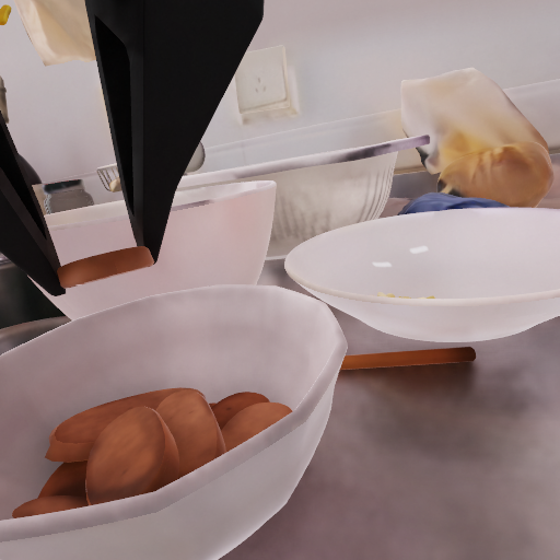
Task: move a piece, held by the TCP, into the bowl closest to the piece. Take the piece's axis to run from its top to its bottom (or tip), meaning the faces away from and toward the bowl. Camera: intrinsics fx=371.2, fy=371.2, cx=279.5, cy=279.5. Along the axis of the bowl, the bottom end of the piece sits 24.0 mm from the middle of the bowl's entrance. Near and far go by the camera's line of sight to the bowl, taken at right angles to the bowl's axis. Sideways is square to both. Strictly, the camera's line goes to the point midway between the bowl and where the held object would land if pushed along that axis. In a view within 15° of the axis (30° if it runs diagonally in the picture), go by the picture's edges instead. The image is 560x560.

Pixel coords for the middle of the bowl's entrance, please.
(151, 349)
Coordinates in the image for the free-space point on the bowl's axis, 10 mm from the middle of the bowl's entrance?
(142, 319)
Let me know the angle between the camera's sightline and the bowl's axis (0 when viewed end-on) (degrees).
67
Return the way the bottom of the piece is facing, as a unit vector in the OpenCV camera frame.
[0.25, 0.96, 0.12]
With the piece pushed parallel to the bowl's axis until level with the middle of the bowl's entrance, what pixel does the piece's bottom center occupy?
(130, 351)
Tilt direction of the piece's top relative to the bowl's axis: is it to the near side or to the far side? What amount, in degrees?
12° to the far side
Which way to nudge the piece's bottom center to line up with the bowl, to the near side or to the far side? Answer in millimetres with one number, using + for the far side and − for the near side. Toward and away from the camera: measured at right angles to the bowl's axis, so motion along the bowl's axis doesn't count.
-4.0
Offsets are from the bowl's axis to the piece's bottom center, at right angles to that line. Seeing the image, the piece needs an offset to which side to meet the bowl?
The right
